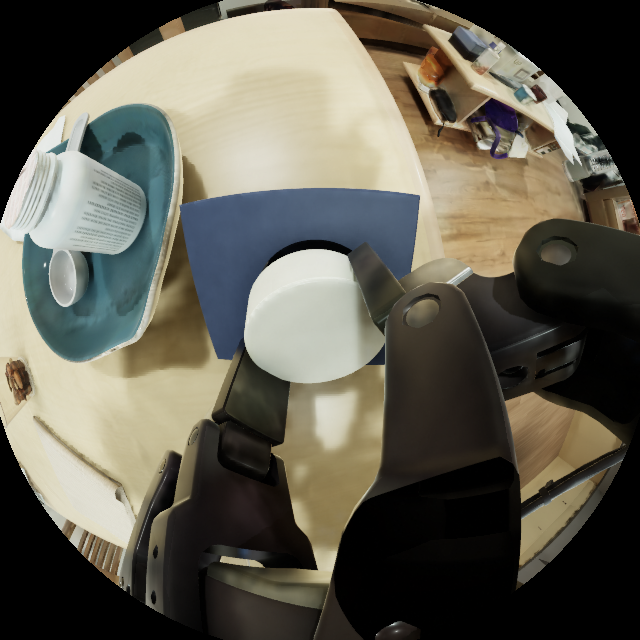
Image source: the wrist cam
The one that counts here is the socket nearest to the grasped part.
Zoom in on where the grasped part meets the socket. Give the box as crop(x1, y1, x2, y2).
crop(180, 220, 430, 470)
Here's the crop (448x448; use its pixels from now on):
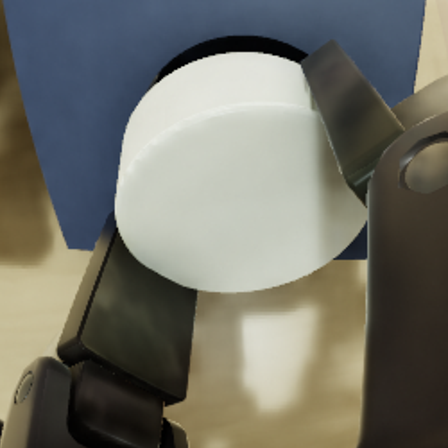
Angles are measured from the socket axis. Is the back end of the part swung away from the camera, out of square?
Yes
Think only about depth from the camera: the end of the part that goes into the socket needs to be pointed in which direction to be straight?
Away from the camera
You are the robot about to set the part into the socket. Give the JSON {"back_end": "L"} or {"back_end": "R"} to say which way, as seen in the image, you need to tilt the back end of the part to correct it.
{"back_end": "L"}
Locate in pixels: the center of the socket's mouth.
[244, 143]
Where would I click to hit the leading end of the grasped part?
[237, 157]
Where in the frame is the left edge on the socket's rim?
[137, 130]
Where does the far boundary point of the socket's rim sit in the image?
[233, 227]
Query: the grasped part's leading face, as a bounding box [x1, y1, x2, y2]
[123, 51, 347, 233]
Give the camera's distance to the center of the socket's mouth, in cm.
8.5 cm
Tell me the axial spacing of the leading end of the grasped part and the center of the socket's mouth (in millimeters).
6.1 mm
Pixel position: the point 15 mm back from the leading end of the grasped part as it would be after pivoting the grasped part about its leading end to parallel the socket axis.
[231, 203]
